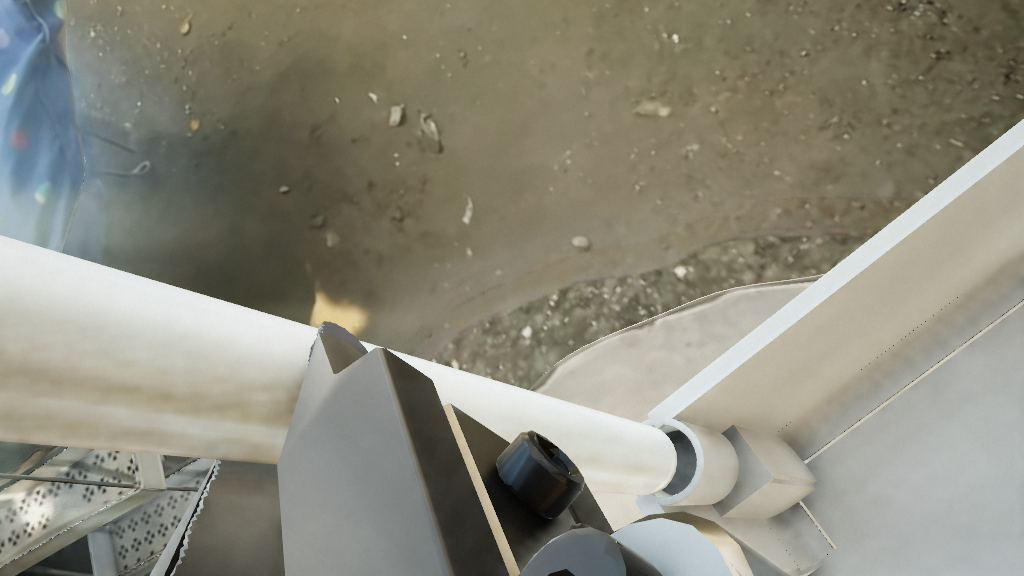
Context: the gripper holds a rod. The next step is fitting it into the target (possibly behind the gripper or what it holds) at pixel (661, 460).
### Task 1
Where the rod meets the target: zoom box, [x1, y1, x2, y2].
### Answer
[520, 360, 710, 550]
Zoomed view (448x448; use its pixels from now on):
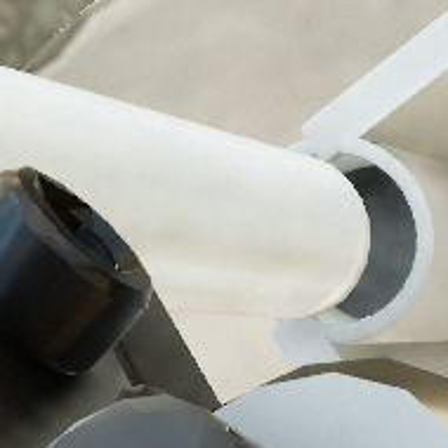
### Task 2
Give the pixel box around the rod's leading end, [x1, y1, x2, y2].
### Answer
[215, 154, 371, 319]
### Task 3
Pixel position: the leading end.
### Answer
(292, 236)
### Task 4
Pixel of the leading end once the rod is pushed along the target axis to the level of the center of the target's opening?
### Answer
(310, 239)
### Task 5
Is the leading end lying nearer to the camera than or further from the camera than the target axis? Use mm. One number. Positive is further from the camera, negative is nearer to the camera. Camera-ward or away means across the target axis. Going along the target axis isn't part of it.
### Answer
2.1
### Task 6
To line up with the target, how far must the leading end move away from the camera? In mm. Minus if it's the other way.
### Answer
-2.1
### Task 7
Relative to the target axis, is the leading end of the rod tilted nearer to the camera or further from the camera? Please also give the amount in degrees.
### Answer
1° further
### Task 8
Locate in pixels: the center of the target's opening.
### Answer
(333, 237)
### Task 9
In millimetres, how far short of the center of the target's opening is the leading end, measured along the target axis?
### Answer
5.0 mm
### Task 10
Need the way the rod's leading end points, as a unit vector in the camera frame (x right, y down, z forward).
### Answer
[0.43, 0.21, 0.88]
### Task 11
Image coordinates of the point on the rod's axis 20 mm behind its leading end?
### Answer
(215, 222)
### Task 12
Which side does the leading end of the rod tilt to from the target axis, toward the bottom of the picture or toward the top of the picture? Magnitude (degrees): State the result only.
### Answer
1° down
